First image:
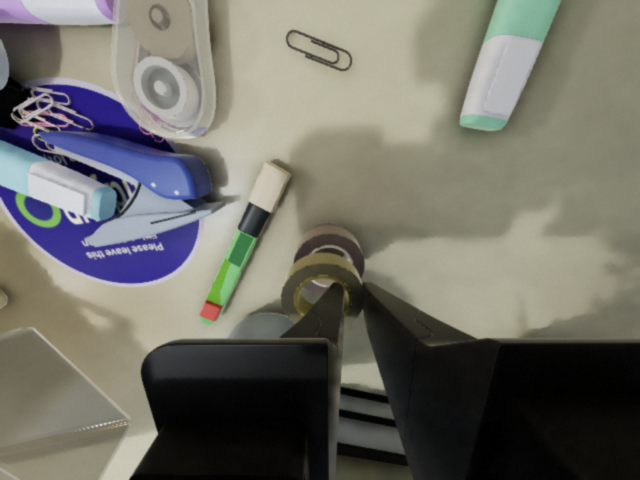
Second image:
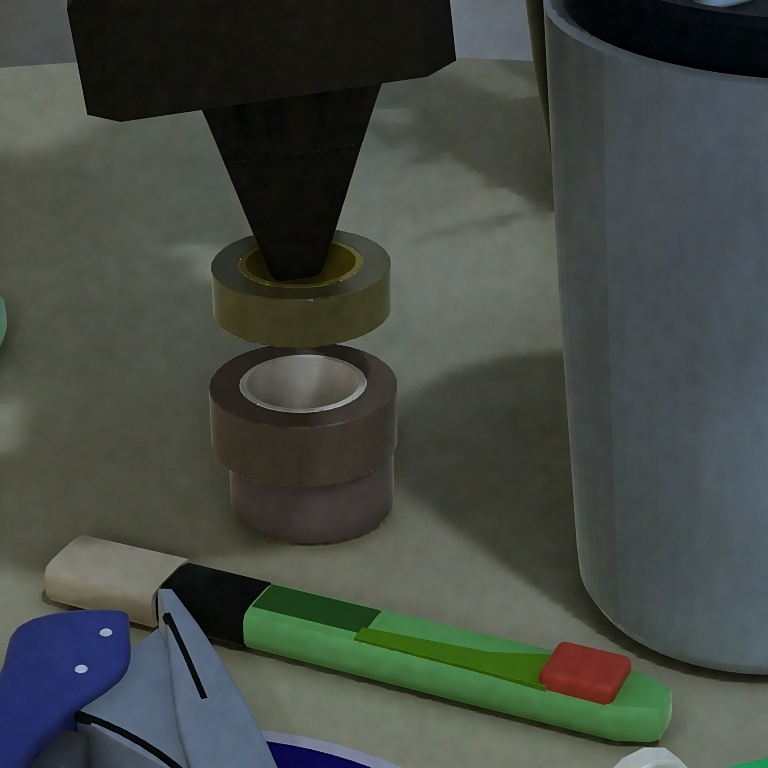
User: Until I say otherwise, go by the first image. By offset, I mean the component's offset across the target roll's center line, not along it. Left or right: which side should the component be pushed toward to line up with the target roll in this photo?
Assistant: right

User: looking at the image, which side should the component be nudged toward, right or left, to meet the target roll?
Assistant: right

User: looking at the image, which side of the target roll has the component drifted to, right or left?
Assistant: left
